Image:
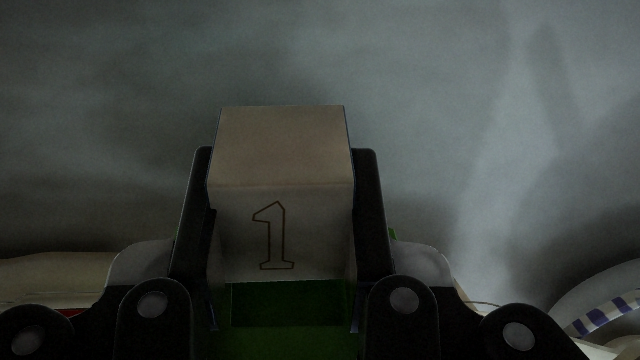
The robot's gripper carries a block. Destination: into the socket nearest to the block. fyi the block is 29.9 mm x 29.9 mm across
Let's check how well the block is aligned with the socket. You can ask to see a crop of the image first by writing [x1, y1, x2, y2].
[170, 90, 440, 360]
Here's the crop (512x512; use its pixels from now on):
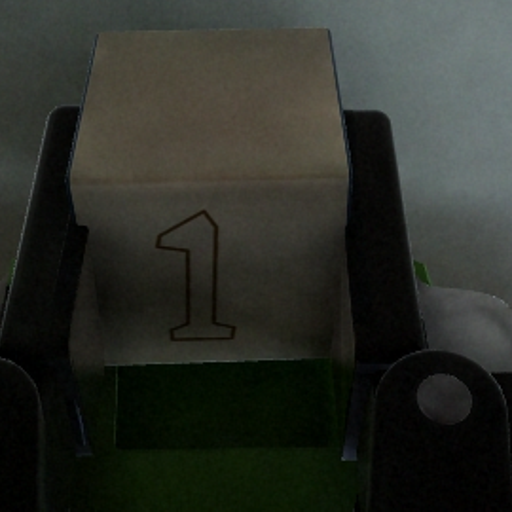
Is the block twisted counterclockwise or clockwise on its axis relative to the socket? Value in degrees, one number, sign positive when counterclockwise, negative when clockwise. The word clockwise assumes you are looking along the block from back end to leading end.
-3
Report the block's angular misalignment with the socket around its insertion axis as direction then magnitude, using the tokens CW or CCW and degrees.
CW 3
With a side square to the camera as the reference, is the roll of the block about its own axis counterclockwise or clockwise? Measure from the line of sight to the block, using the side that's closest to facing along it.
Clockwise
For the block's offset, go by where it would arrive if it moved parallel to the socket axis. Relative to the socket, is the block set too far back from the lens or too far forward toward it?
Too far back from the lens, 4 mm.
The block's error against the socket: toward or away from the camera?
Away
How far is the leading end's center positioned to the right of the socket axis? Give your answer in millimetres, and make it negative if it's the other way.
-3
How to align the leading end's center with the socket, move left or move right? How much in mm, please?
Right, 3 mm
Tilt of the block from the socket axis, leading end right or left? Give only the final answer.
Right
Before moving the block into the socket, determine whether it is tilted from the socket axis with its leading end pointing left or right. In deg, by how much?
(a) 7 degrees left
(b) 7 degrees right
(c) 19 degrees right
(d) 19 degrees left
b
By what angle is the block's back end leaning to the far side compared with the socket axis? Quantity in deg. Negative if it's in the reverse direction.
-1
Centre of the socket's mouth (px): [233, 351]
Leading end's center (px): [222, 277]
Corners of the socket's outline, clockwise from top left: [120, 269], [329, 272], [363, 446], [113, 449]
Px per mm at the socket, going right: 7.3
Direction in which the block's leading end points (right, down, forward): [0.00, 0.78, 0.63]
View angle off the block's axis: 45 degrees
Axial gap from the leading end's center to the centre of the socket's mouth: 10 mm
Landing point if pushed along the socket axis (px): [216, 326]
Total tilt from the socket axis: 7 degrees
